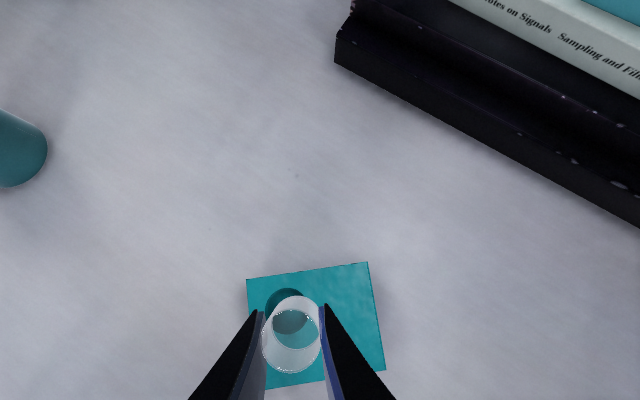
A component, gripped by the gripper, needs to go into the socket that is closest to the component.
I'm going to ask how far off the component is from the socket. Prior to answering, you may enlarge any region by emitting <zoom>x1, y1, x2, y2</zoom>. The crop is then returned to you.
<zoom>240, 250, 380, 390</zoom>
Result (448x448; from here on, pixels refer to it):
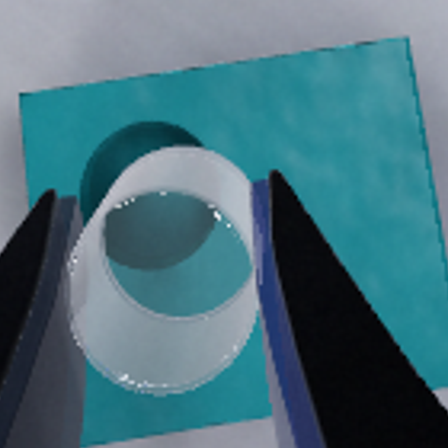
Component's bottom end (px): [182, 232]
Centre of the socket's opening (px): [150, 194]
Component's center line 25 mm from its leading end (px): [161, 290]
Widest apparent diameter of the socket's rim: 150 px
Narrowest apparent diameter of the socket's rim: 141 px
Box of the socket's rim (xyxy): [79, 121, 220, 270]
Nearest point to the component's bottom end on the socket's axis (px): [126, 228]
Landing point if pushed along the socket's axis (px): [194, 197]

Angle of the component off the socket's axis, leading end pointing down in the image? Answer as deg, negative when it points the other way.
-3

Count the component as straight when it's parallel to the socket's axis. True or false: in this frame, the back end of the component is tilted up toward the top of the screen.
False

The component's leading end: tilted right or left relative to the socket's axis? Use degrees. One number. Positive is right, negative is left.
1

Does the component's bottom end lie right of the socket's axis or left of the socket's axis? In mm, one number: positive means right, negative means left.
7

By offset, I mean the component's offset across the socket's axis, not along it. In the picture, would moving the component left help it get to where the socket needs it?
Yes
